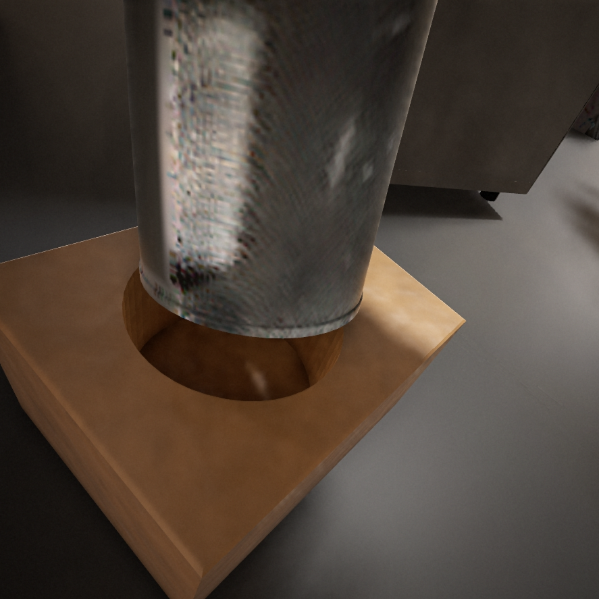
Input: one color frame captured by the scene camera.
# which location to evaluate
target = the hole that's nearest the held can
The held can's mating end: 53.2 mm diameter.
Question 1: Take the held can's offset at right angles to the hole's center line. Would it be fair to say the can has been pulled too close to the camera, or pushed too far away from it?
pushed
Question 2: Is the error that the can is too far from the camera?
Yes
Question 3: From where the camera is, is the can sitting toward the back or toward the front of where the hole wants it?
back
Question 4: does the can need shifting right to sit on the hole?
no
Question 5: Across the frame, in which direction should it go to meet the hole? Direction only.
left
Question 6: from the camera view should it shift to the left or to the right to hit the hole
to the left
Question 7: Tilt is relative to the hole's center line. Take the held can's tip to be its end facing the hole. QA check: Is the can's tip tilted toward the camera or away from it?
The tip is tilted 16° toward the camera.
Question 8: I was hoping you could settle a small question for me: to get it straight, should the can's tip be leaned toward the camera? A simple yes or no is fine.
No
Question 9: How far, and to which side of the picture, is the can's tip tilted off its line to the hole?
6° to the right
